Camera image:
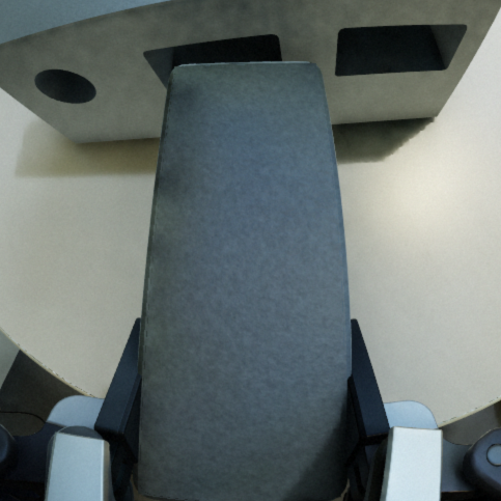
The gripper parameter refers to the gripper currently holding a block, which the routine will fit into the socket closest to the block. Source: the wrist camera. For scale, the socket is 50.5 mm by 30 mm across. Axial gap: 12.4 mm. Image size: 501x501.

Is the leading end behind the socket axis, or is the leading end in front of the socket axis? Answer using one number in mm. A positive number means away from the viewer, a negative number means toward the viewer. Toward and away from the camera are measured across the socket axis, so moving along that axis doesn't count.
-5
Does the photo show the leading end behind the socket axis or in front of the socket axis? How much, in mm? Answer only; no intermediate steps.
In front, 5 mm
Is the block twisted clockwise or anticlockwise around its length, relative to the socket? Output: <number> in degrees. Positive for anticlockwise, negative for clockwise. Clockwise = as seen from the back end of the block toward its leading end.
-9
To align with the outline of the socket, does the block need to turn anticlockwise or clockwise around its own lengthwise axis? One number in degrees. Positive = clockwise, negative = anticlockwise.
-9
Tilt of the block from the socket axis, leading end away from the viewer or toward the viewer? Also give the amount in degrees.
Away, 7°
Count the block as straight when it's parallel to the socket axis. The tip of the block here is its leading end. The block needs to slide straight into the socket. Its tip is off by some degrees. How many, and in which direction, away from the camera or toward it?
7 degrees, away from the camera.
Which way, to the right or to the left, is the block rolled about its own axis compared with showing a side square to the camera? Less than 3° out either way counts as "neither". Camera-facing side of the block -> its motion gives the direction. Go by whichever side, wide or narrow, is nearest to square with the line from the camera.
neither
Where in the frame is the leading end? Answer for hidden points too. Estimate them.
(246, 87)
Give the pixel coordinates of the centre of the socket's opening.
(216, 65)
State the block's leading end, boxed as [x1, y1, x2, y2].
[176, 59, 315, 111]
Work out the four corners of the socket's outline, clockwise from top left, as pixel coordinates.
(140, 51), (278, 33), (284, 80), (168, 92)
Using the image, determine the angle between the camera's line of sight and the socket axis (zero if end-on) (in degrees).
55°
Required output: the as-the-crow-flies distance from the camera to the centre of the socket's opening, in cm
13.6 cm
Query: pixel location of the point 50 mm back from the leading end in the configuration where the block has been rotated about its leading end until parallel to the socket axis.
(247, 229)
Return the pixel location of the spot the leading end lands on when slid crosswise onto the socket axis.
(215, 93)
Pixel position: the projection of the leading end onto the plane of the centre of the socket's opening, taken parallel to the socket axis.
(246, 59)
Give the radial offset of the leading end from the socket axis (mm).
12 mm
